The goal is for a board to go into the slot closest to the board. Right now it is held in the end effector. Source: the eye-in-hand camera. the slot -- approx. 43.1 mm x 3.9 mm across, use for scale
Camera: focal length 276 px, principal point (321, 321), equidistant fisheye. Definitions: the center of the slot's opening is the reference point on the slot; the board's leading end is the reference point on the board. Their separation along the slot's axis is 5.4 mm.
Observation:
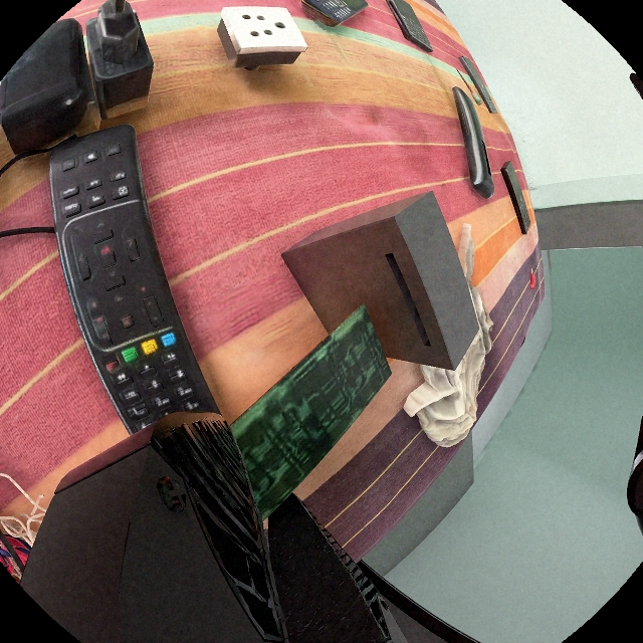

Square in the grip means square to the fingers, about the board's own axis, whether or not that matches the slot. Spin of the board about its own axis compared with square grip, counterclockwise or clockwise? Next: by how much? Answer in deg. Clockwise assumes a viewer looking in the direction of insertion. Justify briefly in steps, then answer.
Across its leading end, its midline runs from (362, 302) to (391, 373)
Square in the fingers, that would run from (362, 302) to (392, 373)
So it's rolled about 1° clockwise
Answer: 1° clockwise
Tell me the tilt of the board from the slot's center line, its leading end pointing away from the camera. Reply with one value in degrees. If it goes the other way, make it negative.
8
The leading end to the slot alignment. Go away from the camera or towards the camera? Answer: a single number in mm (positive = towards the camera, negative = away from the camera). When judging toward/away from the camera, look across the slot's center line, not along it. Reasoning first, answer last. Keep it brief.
Leading end at (378, 340), slot at (410, 303)
Gap along the axis ≈ 5.4 mm
Pushed straight in, it lands at (385, 333)
Its miss has a component of 38.8 px away from the camera
Scale that way ≈ 1.36 px/mm
Offset = 38.8 / 1.36 = 28.5 mm
Answer: 28.5
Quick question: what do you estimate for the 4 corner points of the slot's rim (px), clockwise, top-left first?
(384, 254), (392, 253), (431, 346), (424, 345)
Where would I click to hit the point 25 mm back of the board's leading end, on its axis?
(346, 376)
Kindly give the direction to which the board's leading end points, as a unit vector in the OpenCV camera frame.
[0.63, -0.55, 0.54]
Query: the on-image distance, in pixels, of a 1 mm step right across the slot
2.6
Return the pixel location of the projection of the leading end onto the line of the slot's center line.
(403, 311)
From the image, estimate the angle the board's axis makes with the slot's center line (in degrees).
9
